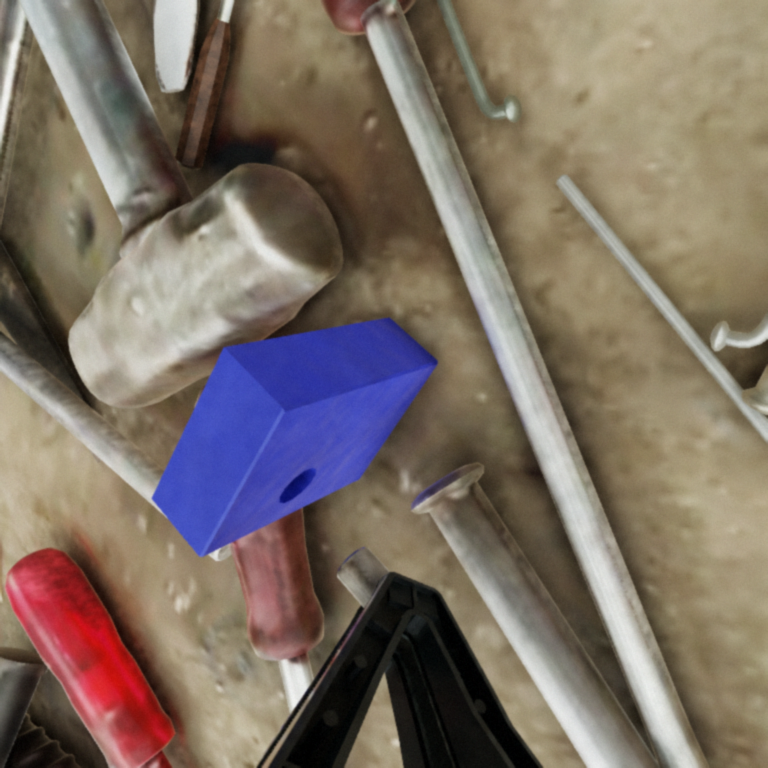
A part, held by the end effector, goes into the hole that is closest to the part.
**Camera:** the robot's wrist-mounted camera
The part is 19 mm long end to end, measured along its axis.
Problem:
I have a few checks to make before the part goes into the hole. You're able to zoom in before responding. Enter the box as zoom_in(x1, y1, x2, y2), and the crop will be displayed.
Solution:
zoom_in(240, 440, 440, 640)
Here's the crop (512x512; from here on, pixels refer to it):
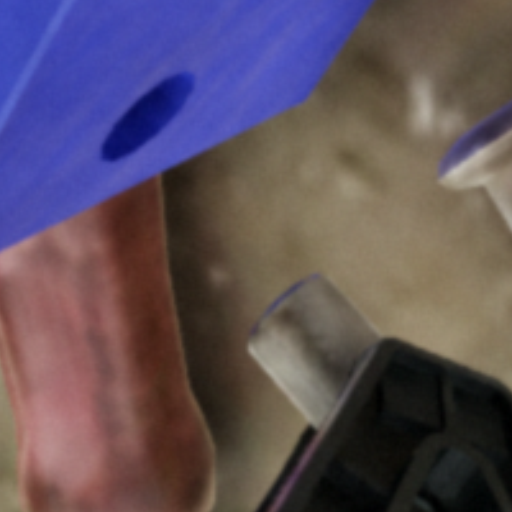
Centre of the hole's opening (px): (148,116)
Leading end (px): (284,308)
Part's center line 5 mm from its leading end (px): (320,348)
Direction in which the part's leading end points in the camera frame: [-0.66, -0.64, 0.39]
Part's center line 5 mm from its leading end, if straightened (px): (321,347)
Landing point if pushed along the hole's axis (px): (132,142)
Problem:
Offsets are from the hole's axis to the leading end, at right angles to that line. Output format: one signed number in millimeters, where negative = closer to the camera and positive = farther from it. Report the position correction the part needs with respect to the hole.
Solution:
-2.5
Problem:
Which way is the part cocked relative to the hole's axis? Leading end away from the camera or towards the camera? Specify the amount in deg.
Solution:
Away, 3.7°
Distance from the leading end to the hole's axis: 3.7 mm
